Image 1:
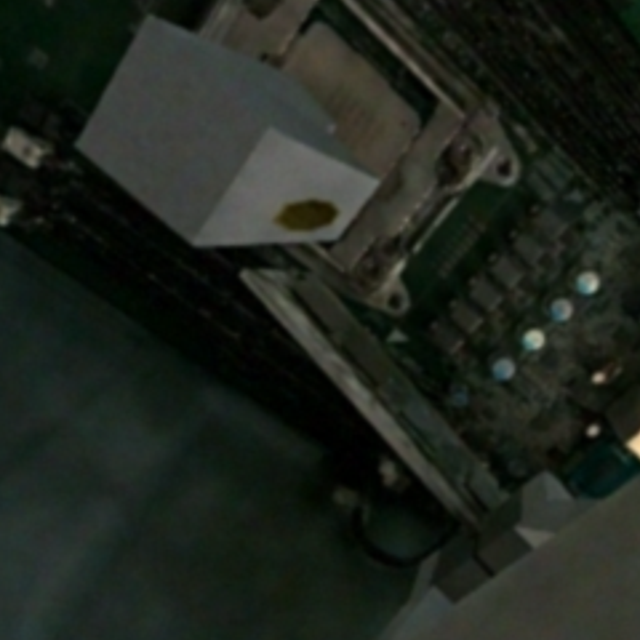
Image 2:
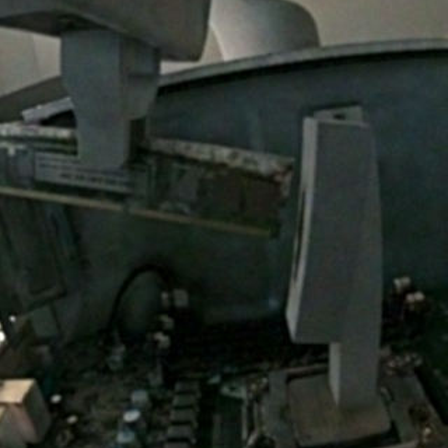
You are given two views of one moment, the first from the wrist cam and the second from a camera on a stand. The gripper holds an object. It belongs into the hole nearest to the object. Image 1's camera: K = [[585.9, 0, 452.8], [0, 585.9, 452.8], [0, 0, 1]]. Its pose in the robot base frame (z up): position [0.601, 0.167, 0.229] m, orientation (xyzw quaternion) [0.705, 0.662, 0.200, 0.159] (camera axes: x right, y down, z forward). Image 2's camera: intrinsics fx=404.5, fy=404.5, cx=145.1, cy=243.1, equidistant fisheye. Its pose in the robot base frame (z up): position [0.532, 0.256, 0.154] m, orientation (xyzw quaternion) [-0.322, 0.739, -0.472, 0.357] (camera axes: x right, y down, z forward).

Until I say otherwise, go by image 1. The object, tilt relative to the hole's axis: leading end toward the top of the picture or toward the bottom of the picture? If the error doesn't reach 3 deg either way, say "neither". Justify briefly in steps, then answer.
Leading end at (282, 273)
50 mm back along its center line: (456, 471)
If it were straight, that would be at (479, 443)
The difference has a component of 34.1 px toward the bottom of the picture
At about 4.96 px/mm, that's 34.1 / 4.96 = 6.9 mm
Its rear end leans asin(6.9 / 50) = 8° that way, so its leading end points toward the top of the picture
So: Up
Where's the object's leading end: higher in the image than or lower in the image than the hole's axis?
Lower
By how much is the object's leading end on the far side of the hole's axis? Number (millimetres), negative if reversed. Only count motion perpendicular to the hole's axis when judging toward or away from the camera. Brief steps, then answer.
Image 1: leading end at (282, 273), hole at (312, 216)
Image 2: leading end at (286, 200), hole at (299, 238)
Let g be the gap along the axis, d the offset away from image 1's camera, and s the offset downward in image 1
s ≈ 12.1 mm
In image 1 it looks 2.2 mm out along the axis: 0.97 g + 0.22 d - 0.01 s = 2.2
In image 2 it looks -13.7 mm across the axis (down is positive): 0.84 d - 0.54 s = -13.7
Solving: g = 4.3 mm, d = -8.5 mm
So: -8.5
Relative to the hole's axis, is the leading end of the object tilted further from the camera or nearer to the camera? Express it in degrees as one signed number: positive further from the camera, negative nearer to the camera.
5
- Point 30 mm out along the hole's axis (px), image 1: (426, 318)
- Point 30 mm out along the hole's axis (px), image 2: (216, 235)
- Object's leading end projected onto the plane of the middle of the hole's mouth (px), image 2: (297, 200)
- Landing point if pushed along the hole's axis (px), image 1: (264, 257)
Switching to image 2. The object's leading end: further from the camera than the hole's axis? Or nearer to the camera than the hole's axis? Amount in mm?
6.1 mm further
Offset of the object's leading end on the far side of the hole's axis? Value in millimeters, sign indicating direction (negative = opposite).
6.1
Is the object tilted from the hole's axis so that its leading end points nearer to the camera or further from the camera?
Nearer
